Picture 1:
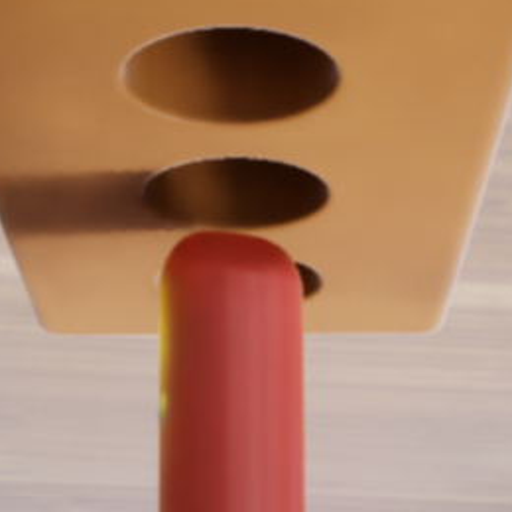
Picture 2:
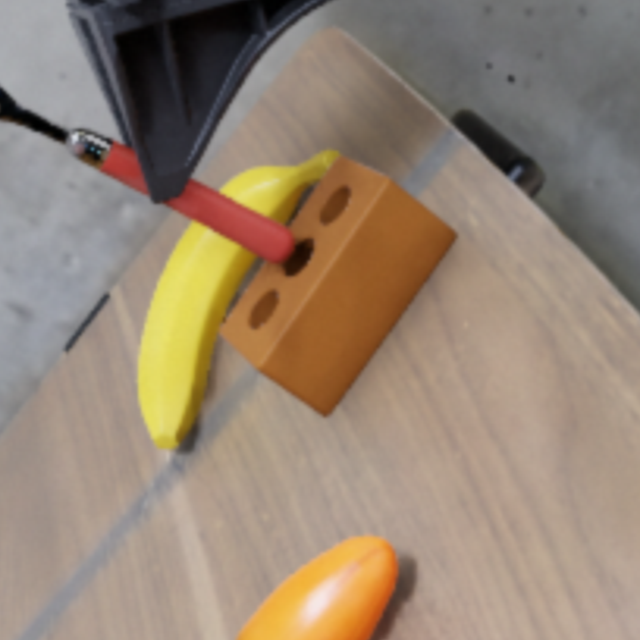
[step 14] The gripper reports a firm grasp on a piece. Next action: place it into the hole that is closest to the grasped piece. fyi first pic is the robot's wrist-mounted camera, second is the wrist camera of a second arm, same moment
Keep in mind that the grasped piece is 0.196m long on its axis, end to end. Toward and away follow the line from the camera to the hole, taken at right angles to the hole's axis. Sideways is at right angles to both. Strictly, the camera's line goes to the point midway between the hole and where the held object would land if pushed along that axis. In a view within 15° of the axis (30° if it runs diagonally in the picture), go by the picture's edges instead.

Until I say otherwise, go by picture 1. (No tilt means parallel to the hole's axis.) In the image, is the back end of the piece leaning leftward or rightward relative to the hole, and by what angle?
Leftward, 4.6°

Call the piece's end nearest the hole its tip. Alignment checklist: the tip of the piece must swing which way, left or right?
left

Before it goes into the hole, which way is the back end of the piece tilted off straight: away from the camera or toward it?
The back end is tilted 5.7° away from the camera.

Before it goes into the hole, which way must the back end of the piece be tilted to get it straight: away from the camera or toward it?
The back end must be tilted 5.7° toward the camera.

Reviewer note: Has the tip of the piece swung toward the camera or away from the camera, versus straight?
The tip has swung 5.7° toward the camera.
